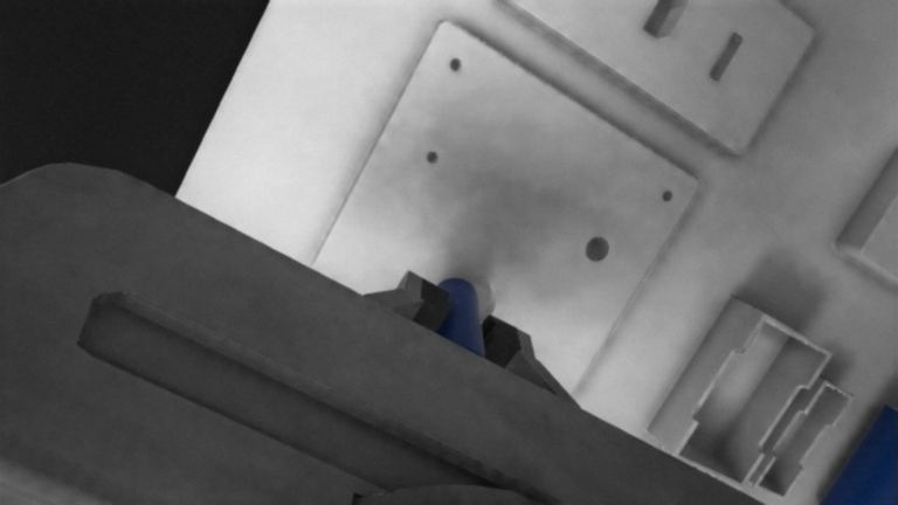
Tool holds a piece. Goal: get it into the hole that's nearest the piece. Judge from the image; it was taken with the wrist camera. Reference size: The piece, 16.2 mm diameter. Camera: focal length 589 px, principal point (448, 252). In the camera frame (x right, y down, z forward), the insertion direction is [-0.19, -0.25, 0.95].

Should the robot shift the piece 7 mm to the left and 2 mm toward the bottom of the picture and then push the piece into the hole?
No. That move goes the wrong way. Tilt the piece's back end 11° to the right and 5° toward the top of the picture, pivoting on its leading end. Move the piece 7 mm to the right and 2 mm toward the bottom of the picture. Then push it straight in.

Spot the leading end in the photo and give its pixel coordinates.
(454, 298)

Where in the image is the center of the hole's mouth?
(473, 301)

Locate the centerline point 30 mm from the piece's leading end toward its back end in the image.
(455, 340)

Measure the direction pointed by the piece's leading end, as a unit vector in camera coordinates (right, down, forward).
[0.00, -0.34, 0.94]

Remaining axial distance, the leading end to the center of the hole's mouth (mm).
2 mm

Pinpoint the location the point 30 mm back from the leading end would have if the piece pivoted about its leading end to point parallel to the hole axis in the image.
(474, 331)

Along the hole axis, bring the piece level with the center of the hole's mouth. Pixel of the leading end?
(453, 296)

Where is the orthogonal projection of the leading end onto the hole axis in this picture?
(474, 303)
